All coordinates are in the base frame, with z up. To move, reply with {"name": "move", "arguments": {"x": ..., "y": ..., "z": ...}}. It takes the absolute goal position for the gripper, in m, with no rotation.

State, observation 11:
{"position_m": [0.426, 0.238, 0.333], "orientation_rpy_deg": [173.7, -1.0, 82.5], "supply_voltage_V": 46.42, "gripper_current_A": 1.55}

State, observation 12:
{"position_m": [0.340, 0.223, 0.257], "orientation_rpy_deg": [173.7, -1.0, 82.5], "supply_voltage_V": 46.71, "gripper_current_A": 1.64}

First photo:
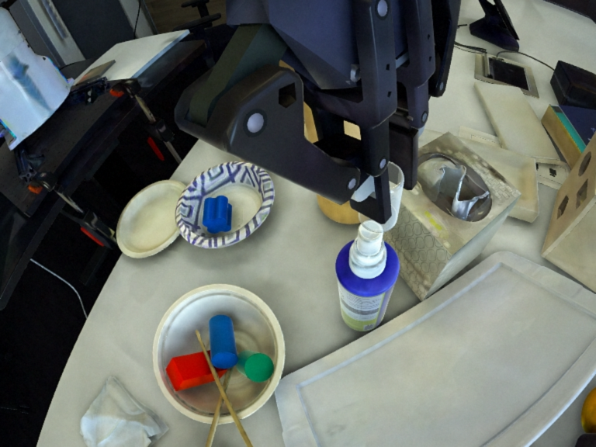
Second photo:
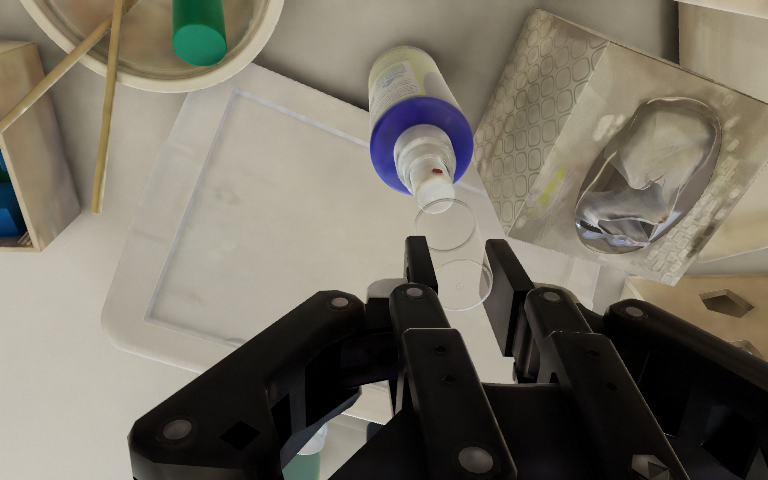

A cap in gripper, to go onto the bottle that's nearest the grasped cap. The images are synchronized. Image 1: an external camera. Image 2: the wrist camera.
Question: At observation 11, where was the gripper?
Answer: [0.426, 0.238, 0.333]
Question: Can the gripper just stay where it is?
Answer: {"name": "move", "arguments": {"x": 0.340, "y": 0.223, "z": 0.257}}
